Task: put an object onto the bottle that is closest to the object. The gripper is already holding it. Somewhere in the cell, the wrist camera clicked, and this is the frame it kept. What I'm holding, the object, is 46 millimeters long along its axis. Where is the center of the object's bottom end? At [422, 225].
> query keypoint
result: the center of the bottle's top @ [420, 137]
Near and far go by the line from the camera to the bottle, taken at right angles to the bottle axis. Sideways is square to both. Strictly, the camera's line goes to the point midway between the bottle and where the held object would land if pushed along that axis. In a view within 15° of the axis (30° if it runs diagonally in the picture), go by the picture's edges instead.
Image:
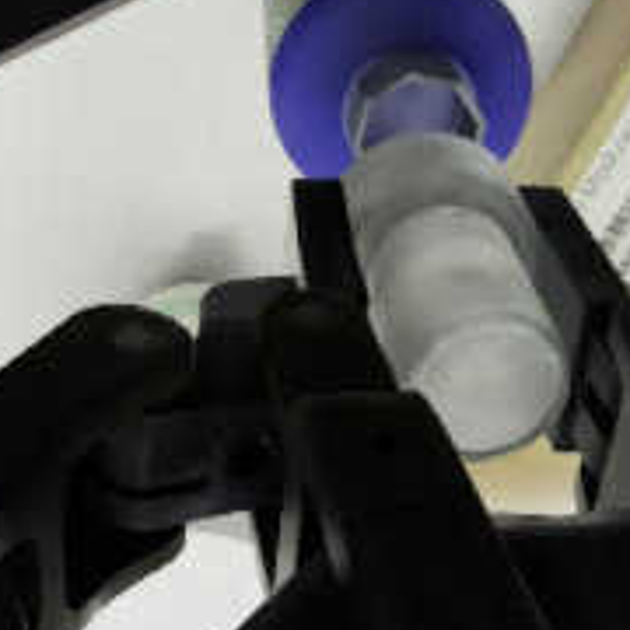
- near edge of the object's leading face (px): [389, 137]
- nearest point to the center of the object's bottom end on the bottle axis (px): [455, 229]
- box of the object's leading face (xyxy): [322, 130, 520, 315]
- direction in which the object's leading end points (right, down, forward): [-0.01, -0.25, 0.97]
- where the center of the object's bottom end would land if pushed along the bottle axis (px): [391, 134]
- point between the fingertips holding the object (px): [419, 240]
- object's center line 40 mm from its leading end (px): [479, 366]
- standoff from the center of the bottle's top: 35 mm
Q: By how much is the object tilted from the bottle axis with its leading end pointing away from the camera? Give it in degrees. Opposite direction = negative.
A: 2
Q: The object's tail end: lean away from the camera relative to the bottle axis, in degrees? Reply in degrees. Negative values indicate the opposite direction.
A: -2
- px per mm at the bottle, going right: 5.9
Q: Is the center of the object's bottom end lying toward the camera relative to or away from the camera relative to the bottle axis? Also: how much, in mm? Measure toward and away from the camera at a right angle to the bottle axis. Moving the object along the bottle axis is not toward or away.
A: toward, 2 mm
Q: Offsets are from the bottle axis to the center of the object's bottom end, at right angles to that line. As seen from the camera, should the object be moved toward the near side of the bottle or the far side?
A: far
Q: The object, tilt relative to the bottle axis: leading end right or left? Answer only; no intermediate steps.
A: left
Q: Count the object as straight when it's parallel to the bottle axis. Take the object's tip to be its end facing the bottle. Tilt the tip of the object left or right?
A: Right
